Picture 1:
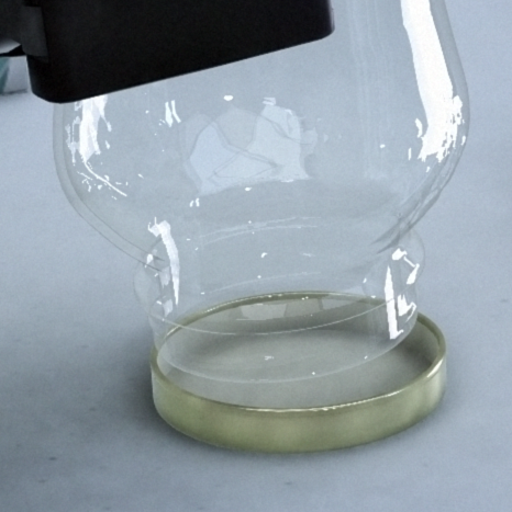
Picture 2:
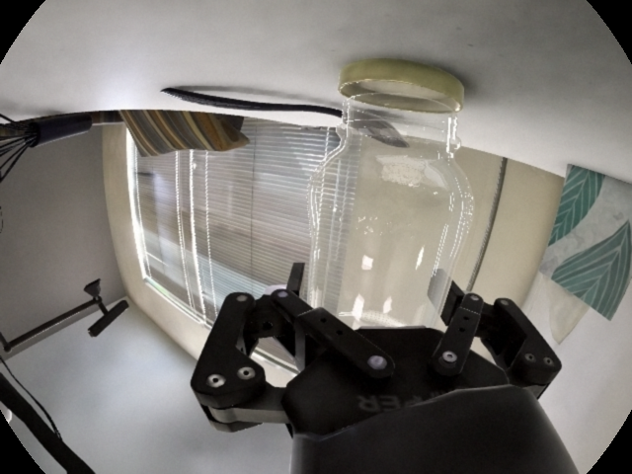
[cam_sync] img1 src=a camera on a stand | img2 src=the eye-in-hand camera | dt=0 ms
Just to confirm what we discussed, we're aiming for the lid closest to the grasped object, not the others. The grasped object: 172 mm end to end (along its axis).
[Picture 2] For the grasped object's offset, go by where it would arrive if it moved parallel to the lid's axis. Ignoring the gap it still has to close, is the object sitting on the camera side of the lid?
Yes
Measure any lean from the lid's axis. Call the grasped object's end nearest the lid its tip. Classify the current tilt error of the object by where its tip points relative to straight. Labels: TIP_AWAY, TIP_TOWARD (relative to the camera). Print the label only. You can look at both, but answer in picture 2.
TIP_AWAY
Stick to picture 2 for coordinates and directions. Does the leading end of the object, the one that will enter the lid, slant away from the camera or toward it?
away
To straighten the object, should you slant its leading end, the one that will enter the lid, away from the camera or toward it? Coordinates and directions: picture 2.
toward
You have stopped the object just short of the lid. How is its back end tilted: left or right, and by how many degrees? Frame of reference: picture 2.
Right, 2°
